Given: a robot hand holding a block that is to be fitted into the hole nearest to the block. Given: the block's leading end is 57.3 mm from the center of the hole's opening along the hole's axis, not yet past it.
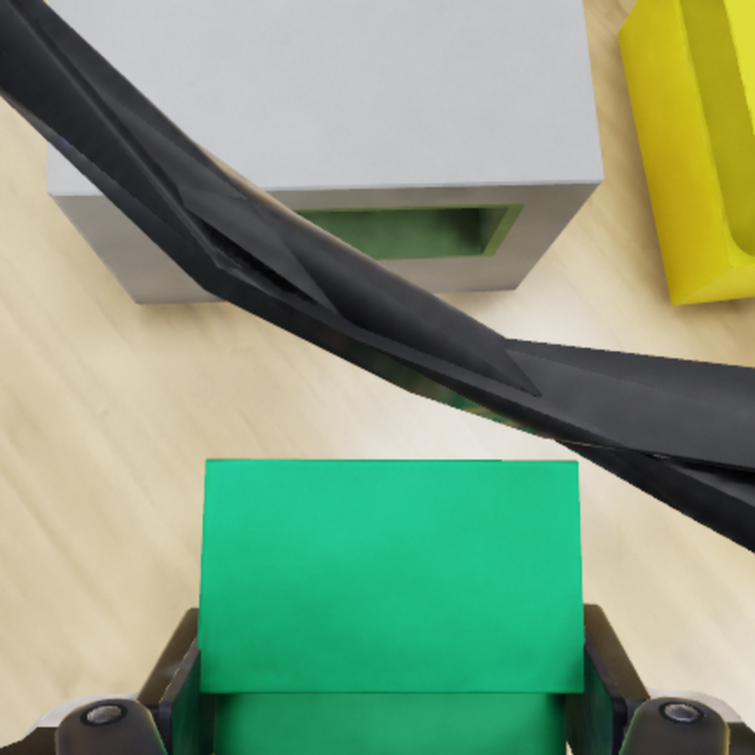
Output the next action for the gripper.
Tilt the block's back end 4 deg to the right, pivoting on its leading end. Turn it 5 deg clockwise, as seen from its back end. Move the block 2.9 mm to the left and 32.8 mm away from the viewer. Then push it straight in.
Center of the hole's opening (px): [363, 236]
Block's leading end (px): [392, 464]
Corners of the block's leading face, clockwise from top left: [204, 458], [580, 460], [545, 470], [238, 468]
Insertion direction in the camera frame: [-0.07, -0.98, 0.18]
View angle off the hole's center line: 70 deg
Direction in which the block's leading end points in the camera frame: [0.00, -0.99, 0.17]
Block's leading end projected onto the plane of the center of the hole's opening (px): [373, 177]
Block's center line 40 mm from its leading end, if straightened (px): [407, 689]
